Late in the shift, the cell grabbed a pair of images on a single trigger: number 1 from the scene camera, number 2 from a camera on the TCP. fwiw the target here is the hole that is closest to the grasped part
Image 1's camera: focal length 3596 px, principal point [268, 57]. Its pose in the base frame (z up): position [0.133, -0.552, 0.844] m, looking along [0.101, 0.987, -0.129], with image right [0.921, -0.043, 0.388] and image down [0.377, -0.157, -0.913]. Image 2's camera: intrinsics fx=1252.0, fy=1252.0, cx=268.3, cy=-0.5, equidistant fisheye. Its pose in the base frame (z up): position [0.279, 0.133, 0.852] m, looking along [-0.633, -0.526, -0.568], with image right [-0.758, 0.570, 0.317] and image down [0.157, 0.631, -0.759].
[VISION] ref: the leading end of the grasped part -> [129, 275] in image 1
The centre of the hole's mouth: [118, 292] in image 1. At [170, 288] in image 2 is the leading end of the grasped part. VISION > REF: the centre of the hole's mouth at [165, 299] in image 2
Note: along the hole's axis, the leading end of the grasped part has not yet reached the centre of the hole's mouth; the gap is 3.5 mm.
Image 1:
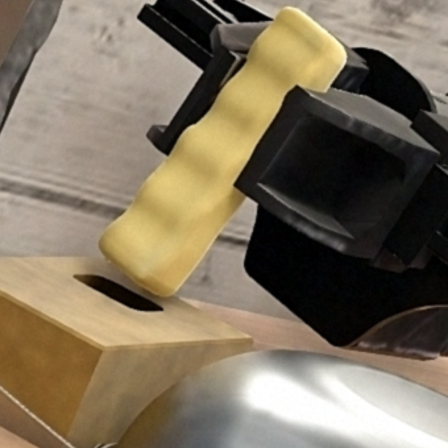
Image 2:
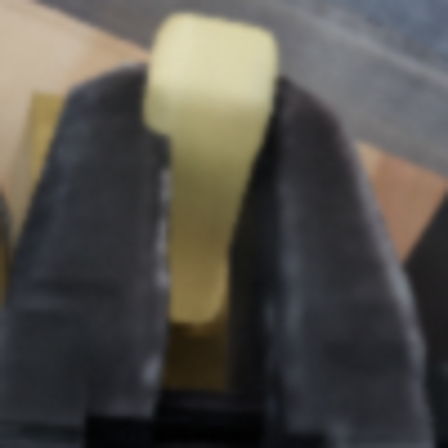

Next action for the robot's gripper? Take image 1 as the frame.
Tilt the grasped part's rear end 14° to the left and 6° toward the viewer, pivoting on its bottom. Roll it 10° anticlockwise, as seen from its rear end. Move the grasped part 0.6 mm to the left and 0.7 mm toward the viewer. Then slide it straight in.
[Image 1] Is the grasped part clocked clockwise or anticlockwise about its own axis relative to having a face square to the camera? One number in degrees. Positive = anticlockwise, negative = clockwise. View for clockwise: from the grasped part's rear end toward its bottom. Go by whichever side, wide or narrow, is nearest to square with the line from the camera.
-32
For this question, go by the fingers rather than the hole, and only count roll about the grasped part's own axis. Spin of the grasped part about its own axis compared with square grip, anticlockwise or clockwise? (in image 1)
Clockwise
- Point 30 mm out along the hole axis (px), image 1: [184, 135]
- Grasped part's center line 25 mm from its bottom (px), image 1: [216, 161]
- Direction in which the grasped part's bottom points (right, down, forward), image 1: [-0.61, 0.80, 0.02]
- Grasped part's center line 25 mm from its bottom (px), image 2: [189, 197]
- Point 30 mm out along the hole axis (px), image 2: [228, 156]
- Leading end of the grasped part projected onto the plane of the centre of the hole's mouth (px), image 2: [164, 303]
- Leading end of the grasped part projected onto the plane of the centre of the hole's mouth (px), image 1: [122, 293]
